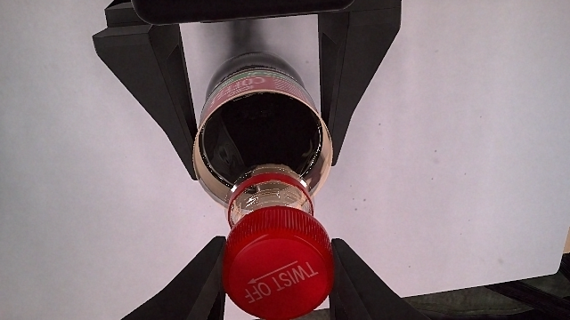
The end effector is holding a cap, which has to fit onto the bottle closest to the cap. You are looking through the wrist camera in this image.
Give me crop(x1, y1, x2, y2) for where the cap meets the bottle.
crop(140, 90, 370, 320)
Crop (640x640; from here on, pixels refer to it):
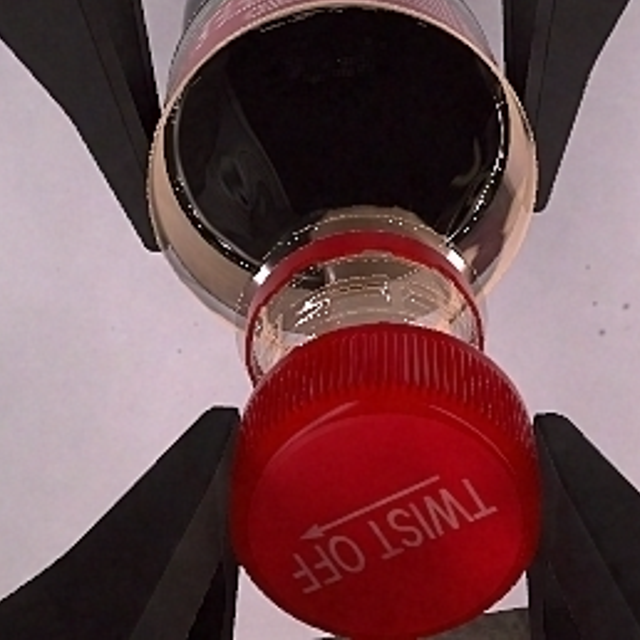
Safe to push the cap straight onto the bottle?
Not yet. Tilt the cap's back end 5 deg right and 3 deg away from the camera, pivoting on its leading end. Move the cap 0.1 cm left and 0.7 cm away from the camera. Then slide it straight on.
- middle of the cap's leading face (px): (385, 448)
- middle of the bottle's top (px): (372, 406)
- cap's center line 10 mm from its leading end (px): (385, 511)
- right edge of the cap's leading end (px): (533, 434)
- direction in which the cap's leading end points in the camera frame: [-0.01, -0.39, 0.92]
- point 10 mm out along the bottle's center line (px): (379, 461)
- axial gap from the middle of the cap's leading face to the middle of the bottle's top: 1.7 cm
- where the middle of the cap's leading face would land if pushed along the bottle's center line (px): (373, 356)
